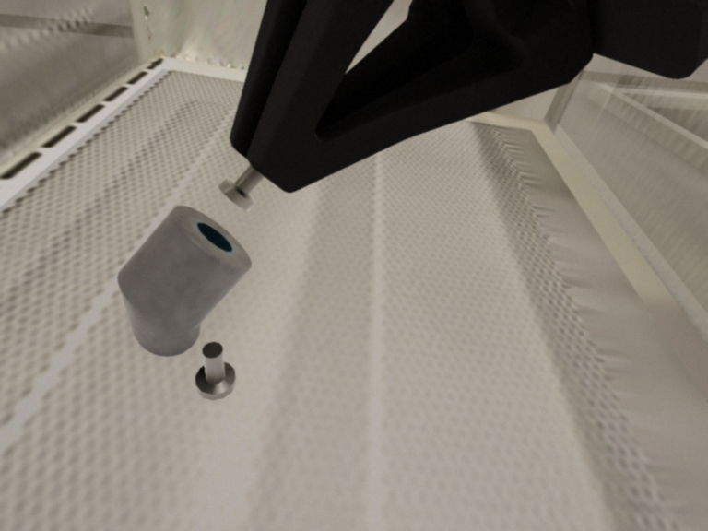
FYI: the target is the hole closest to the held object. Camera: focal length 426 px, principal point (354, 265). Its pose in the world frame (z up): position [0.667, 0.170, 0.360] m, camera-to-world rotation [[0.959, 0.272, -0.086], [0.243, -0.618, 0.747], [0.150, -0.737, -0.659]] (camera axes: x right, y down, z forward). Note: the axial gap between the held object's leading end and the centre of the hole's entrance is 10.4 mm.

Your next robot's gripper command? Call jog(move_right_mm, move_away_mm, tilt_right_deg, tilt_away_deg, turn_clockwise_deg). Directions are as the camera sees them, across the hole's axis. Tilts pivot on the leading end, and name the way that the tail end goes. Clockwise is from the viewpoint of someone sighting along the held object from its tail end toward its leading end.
jog(2.8, -0.3, 1, 0, 0)

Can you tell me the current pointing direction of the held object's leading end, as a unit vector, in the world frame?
[-0.47, -0.51, -0.72]

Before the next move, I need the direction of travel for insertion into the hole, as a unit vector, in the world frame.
[-0.48, -0.51, -0.72]

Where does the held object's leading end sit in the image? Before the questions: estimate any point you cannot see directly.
(234, 197)

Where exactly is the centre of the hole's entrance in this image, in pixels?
(215, 237)

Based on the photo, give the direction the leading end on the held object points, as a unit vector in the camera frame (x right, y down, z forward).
[-0.68, 0.72, 0.14]

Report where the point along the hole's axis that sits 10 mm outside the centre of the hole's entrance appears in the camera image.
(241, 207)

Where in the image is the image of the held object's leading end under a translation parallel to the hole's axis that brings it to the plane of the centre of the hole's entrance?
(206, 229)
